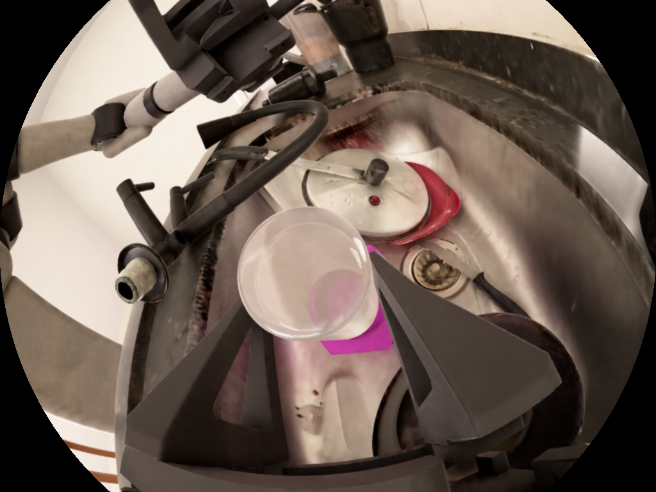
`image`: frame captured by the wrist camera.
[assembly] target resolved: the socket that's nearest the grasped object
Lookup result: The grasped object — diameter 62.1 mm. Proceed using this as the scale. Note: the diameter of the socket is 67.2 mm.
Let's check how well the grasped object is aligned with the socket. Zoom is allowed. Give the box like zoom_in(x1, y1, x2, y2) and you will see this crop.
zoom_in(170, 190, 420, 440)
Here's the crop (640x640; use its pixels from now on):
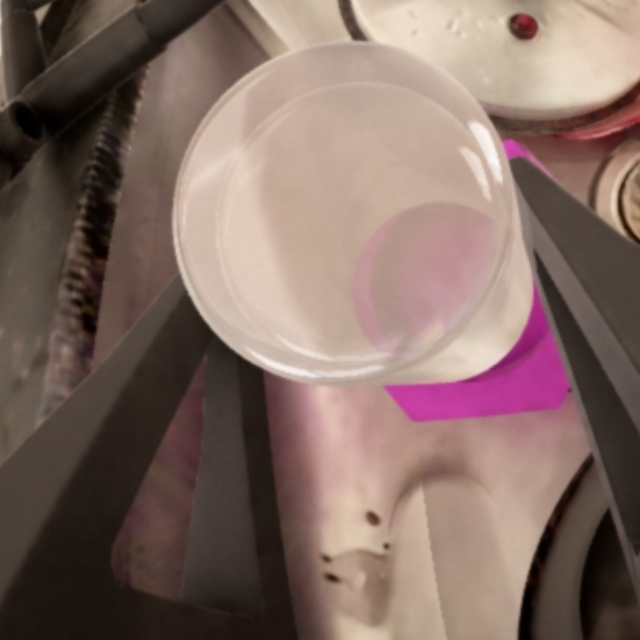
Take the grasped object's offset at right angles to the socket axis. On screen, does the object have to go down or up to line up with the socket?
Down
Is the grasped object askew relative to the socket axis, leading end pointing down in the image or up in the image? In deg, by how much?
Down, 14.2 degrees
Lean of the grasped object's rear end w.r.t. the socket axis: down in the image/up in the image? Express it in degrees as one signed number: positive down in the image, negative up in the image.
-14.2
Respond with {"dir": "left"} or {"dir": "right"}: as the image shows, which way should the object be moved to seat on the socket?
{"dir": "right"}
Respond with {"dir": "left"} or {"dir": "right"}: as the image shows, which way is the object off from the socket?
{"dir": "left"}
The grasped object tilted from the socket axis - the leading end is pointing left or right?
Left
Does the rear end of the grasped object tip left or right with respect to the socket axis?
Right
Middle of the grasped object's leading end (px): [439, 289]
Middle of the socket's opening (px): [460, 290]
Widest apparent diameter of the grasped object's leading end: 186 px
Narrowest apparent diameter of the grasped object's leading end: 183 px
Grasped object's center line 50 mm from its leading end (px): [422, 277]
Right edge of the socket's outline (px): [558, 294]
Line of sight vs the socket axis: 17.3 degrees
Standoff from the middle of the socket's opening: 9 mm
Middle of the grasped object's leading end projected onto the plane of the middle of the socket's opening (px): [446, 284]
